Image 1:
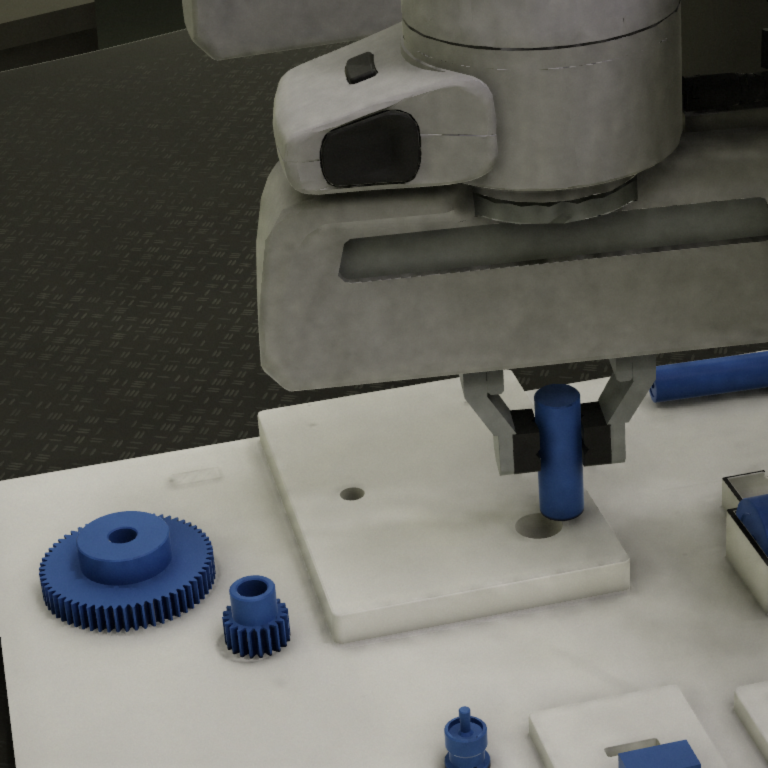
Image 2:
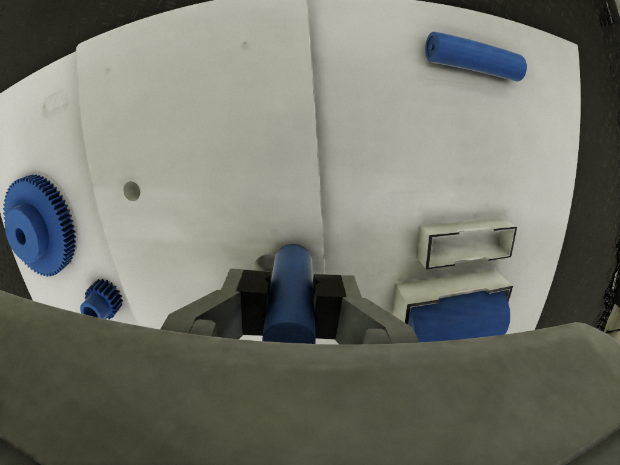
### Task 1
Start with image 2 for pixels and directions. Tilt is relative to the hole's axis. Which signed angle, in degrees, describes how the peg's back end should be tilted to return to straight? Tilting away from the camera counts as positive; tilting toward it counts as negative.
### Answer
-4°
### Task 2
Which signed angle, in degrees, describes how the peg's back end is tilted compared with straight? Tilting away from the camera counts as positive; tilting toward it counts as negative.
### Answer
+4°
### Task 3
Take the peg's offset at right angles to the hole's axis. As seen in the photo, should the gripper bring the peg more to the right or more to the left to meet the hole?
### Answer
It should bring it more to the left.
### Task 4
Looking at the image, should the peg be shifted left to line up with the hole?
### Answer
Yes
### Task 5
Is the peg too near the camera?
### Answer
Yes
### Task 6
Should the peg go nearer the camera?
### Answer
No
